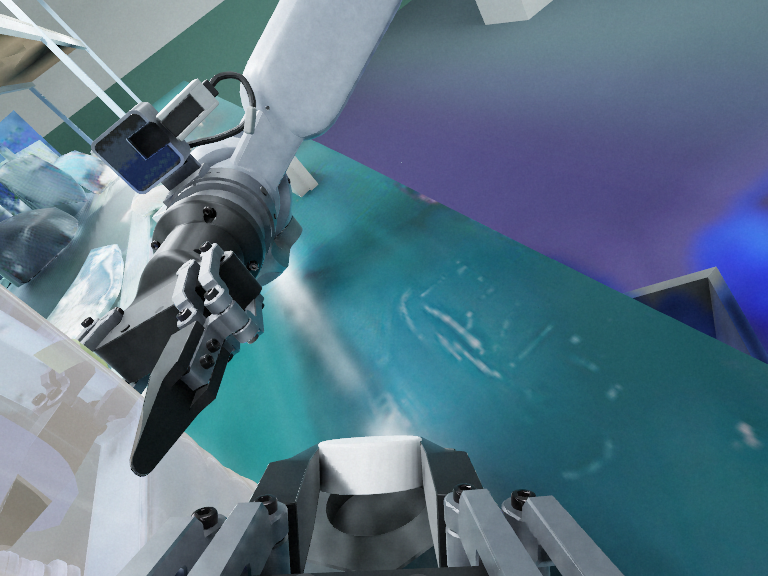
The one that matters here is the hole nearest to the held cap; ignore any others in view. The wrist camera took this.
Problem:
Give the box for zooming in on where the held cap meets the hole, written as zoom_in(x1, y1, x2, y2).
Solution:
zoom_in(270, 366, 480, 576)
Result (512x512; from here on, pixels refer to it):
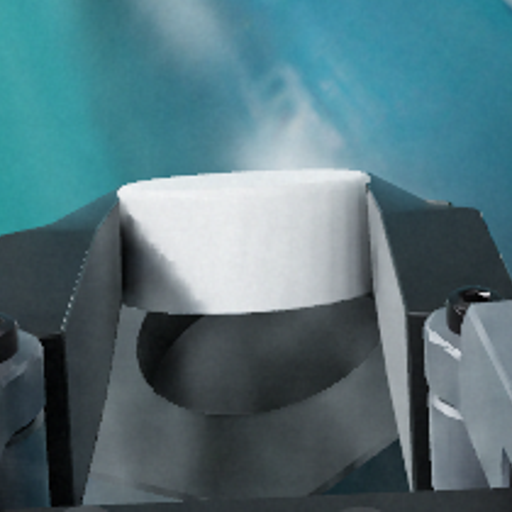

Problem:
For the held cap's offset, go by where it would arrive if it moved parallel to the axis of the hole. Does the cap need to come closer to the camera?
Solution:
No.

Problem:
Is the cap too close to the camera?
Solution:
Yes.

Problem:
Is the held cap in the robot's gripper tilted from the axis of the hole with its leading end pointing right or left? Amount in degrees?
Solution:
left, 12 degrees

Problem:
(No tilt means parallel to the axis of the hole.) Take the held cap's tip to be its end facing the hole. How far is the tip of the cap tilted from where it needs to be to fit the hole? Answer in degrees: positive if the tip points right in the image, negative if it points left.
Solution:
-12°

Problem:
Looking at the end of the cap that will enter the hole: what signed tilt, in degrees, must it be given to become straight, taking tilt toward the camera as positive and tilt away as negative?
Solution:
-27°

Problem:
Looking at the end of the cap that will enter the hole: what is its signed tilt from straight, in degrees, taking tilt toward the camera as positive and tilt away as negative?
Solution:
27°
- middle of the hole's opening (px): [263, 316]
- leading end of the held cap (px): [249, 290]
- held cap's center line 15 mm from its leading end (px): [244, 180]
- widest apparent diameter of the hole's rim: 263 px
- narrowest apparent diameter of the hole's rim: 167 px
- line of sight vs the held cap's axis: 82 degrees
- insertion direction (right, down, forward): [0.21, 0.95, 0.25]
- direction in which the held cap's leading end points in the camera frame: [0.05, 0.97, -0.23]
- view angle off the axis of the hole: 54 degrees
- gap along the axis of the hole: 10.4 mm
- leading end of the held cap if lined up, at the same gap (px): [248, 257]
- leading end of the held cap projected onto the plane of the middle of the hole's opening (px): [264, 352]
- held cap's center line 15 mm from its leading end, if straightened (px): [226, 199]
